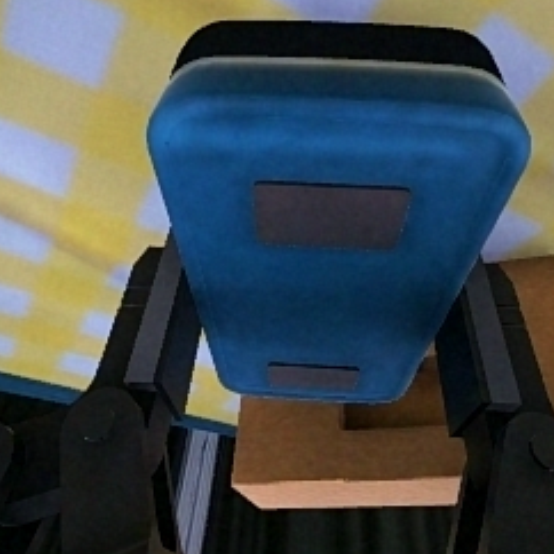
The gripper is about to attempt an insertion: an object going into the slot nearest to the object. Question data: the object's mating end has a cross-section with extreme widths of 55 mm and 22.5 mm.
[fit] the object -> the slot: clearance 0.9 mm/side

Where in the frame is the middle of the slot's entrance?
(416, 390)

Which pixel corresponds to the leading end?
(311, 365)

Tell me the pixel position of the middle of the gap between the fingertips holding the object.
(319, 260)

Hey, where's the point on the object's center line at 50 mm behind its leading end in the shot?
(318, 285)

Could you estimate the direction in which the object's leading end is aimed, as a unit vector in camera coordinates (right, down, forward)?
[-0.01, 0.68, 0.73]

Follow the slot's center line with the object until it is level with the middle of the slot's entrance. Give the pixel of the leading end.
(328, 399)

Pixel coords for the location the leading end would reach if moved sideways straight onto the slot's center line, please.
(410, 353)

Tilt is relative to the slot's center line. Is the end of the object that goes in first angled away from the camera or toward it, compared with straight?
away

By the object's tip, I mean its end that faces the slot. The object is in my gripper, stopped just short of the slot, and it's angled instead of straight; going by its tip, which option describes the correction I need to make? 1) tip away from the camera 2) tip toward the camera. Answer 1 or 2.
2

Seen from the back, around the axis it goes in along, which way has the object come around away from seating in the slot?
Clockwise

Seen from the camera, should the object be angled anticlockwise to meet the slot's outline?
Yes

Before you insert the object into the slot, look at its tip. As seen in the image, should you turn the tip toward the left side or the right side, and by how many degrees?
The right side, 13 degrees
